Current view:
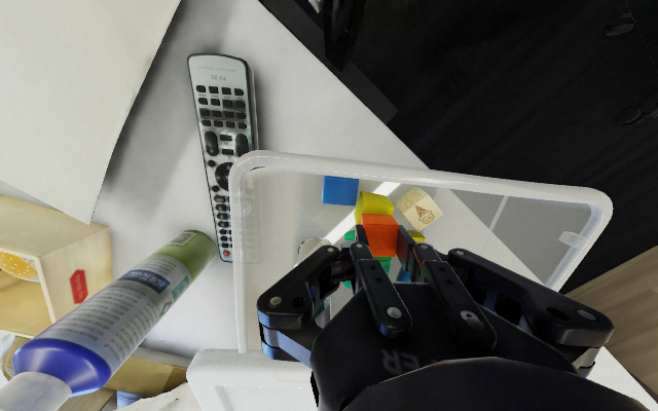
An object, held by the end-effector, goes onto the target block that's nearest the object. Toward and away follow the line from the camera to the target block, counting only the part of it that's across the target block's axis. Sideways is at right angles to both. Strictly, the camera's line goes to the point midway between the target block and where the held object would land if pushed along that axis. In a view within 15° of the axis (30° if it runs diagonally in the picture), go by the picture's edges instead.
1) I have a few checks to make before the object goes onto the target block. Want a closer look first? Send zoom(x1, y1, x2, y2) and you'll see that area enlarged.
zoom(340, 160, 450, 270)
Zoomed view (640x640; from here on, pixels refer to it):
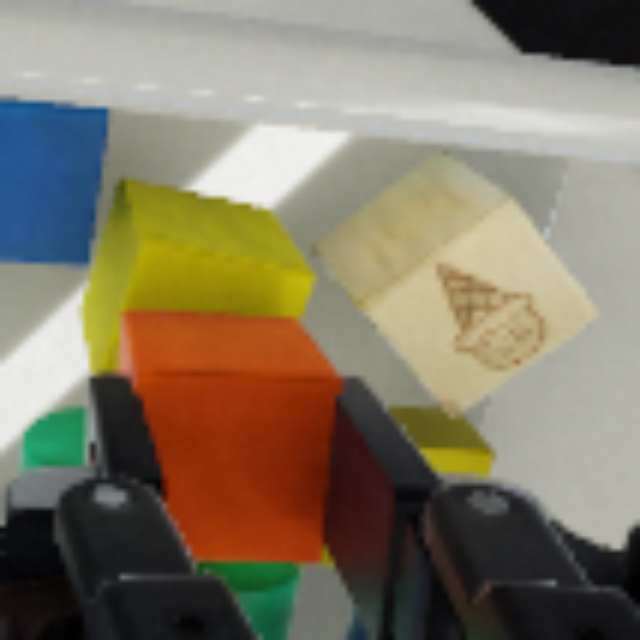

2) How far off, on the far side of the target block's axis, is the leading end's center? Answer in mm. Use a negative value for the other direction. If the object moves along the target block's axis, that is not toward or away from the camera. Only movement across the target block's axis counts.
5.9

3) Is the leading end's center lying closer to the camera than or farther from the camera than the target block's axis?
farther

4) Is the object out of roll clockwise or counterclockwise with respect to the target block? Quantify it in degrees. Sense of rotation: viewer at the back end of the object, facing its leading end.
counterclockwise, 12°

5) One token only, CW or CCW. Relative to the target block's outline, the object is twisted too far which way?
CCW

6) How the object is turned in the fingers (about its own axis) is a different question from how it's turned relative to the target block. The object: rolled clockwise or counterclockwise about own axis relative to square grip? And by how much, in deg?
clockwise, 1°

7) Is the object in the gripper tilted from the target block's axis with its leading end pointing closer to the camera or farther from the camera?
farther

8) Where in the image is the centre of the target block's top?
(205, 335)

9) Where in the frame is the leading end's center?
(201, 396)

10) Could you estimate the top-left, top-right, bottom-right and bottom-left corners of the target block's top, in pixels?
(144, 237), (321, 275), (262, 427), (94, 393)

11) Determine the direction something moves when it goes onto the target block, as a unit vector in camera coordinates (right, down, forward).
[0.00, -0.38, 0.93]

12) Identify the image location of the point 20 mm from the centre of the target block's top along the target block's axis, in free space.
(234, 393)

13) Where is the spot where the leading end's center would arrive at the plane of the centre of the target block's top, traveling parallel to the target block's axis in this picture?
(192, 374)

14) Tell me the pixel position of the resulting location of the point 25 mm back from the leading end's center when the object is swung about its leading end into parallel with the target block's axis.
(238, 480)
